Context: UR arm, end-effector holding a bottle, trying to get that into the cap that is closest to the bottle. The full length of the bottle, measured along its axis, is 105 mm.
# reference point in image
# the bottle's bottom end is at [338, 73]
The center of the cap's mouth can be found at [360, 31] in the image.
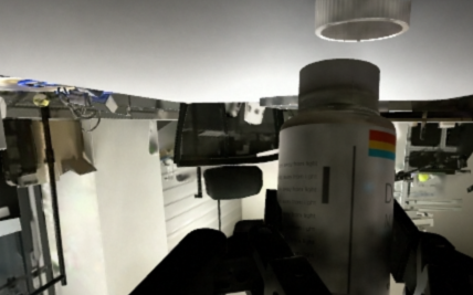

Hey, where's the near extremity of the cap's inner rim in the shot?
[362, 20]
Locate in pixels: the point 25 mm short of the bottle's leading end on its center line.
[336, 130]
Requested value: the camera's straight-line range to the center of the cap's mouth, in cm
17.7 cm
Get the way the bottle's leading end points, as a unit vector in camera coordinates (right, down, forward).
[0.04, -1.00, -0.01]
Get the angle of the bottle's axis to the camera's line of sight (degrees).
71
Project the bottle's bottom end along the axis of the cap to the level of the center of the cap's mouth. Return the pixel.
[340, 30]
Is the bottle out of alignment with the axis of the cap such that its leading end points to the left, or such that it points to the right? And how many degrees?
0 degrees
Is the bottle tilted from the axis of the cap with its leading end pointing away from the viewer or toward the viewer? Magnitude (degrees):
12 degrees away
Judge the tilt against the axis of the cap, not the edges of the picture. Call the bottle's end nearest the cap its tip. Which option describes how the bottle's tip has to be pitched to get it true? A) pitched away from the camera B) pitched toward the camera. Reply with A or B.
B
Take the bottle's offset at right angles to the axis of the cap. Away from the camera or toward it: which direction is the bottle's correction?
Away from the camera.
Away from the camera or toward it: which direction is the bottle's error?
Toward the camera.
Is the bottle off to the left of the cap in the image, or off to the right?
It's off to the left.
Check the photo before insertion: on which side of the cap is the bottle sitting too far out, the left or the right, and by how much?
The left, 8.6 mm
